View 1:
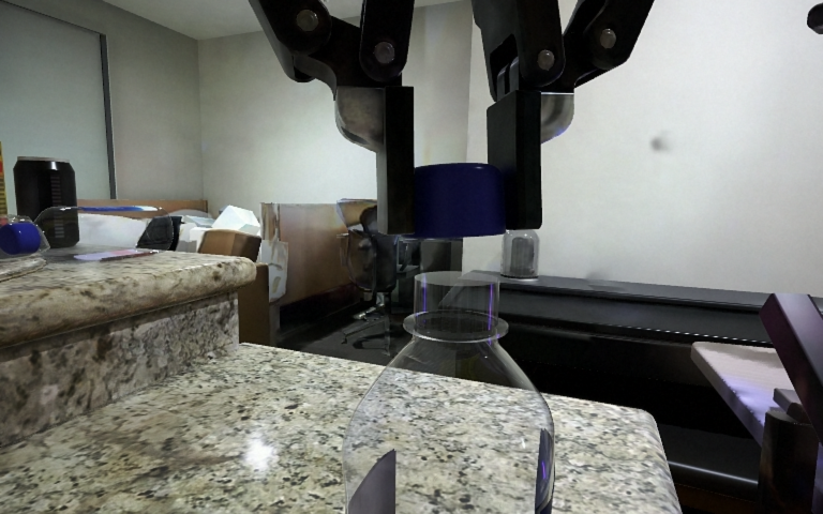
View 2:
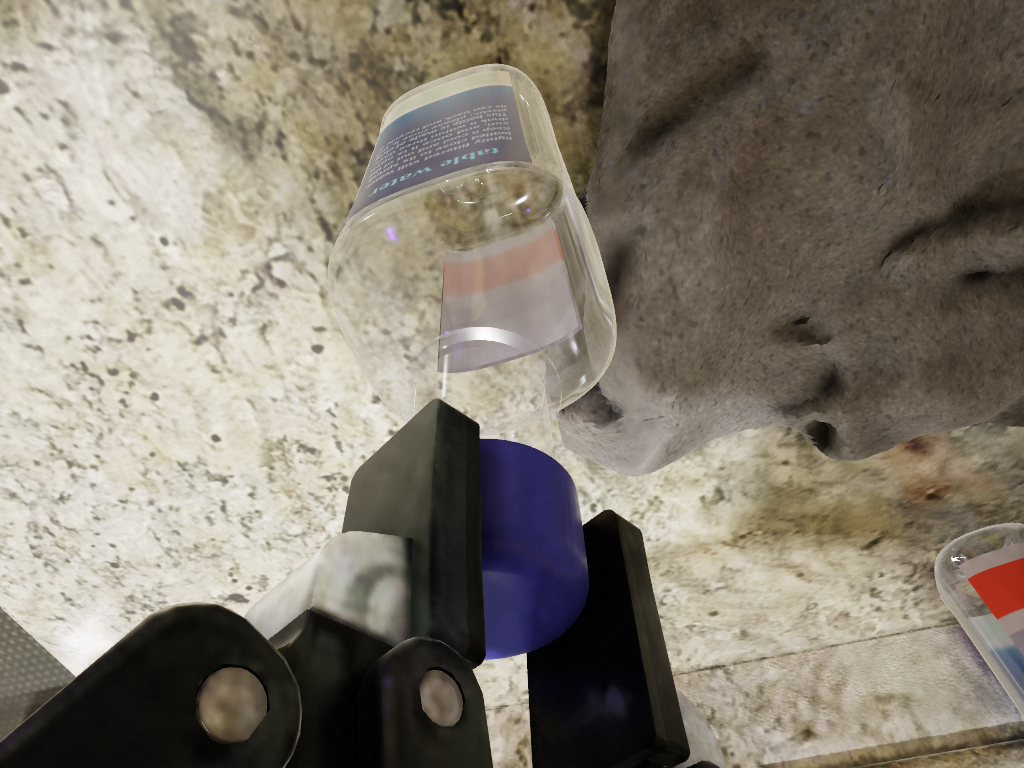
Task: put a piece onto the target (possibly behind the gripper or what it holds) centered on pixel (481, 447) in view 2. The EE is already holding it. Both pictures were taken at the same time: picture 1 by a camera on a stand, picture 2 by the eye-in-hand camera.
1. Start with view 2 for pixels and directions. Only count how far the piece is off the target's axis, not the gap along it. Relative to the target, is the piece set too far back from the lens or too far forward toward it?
Too far back from the lens, 2 mm.
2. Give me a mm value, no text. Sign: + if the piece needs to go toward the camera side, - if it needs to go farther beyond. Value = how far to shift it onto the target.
2
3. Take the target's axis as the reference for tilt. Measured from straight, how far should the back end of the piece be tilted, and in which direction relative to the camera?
5°, toward the camera
